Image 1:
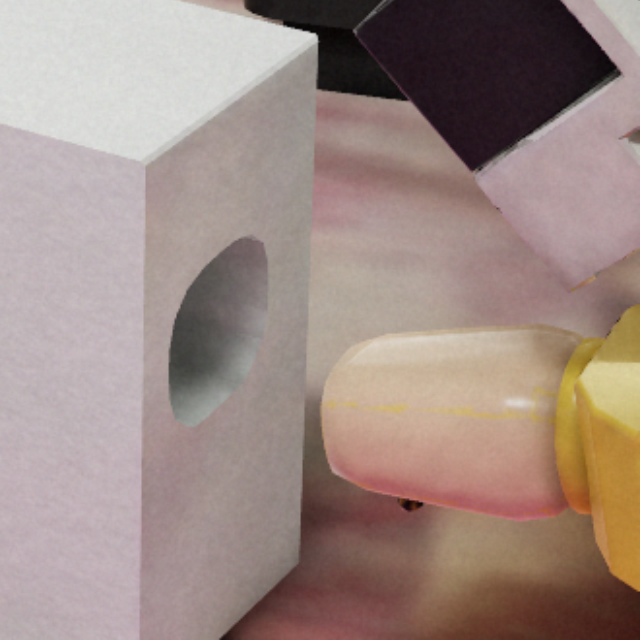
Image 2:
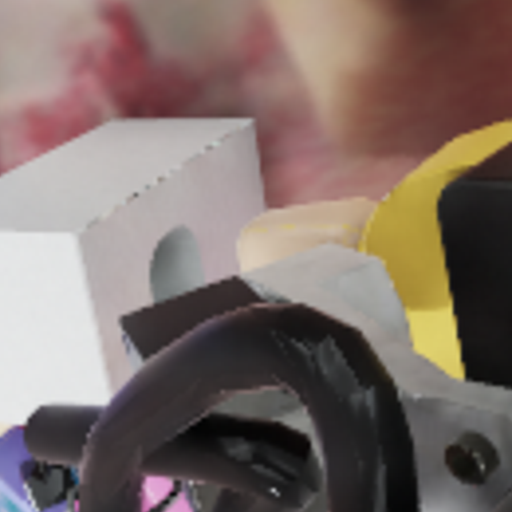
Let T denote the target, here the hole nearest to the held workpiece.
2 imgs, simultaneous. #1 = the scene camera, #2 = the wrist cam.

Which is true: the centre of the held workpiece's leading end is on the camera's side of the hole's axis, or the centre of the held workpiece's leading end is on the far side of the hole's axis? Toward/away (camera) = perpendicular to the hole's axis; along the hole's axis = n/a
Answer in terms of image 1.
Far side
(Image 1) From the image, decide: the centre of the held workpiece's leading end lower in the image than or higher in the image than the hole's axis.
Lower
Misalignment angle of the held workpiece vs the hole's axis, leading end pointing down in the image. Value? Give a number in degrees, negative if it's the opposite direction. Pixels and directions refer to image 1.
12
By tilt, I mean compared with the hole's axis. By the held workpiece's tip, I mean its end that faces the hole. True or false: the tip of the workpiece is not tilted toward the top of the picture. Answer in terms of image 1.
True
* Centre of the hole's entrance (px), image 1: (219, 330)
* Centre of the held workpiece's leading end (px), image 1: (343, 409)
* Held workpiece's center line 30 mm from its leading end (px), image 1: (545, 422)
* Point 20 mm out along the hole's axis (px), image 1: (345, 367)
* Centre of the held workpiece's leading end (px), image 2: (257, 255)
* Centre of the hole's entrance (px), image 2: (179, 285)
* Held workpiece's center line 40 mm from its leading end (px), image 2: (400, 260)
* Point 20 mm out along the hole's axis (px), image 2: (252, 289)
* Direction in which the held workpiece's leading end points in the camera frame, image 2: [-0.83, -0.04, 0.56]
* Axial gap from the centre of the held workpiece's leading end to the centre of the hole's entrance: 17.7 mm
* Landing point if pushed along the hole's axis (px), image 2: (194, 253)
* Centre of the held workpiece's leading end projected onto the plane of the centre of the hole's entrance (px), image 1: (234, 376)
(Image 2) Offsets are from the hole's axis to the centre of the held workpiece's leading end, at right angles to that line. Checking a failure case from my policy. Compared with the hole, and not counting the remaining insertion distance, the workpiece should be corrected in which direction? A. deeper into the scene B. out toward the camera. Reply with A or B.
B
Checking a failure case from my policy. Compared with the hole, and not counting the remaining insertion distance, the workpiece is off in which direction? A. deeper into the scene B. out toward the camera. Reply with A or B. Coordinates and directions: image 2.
A
